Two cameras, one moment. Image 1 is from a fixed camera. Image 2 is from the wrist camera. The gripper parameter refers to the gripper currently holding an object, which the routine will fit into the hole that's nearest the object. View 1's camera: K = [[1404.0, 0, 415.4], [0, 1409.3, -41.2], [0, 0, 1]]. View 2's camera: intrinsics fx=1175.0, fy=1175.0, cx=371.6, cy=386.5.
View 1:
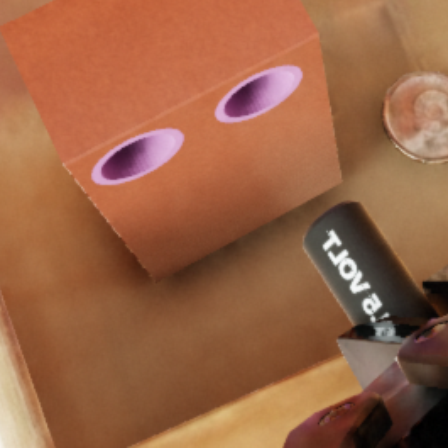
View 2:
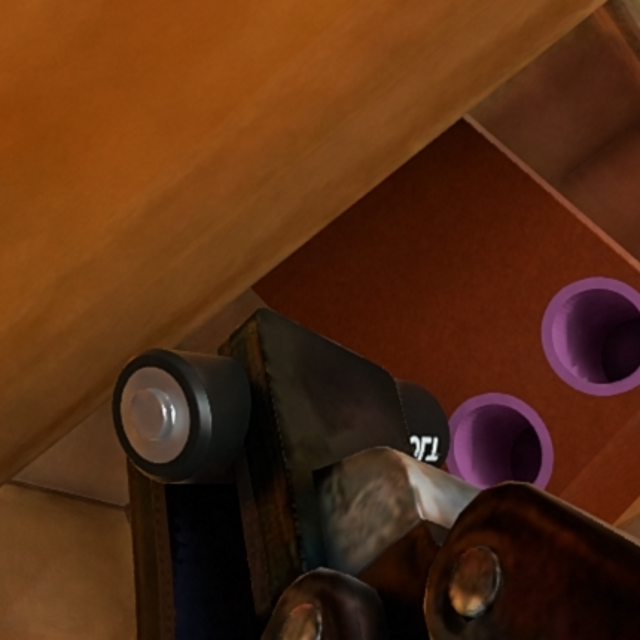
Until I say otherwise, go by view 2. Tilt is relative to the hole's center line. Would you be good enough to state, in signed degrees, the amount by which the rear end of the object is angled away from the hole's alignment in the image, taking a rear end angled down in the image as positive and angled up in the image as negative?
+7°
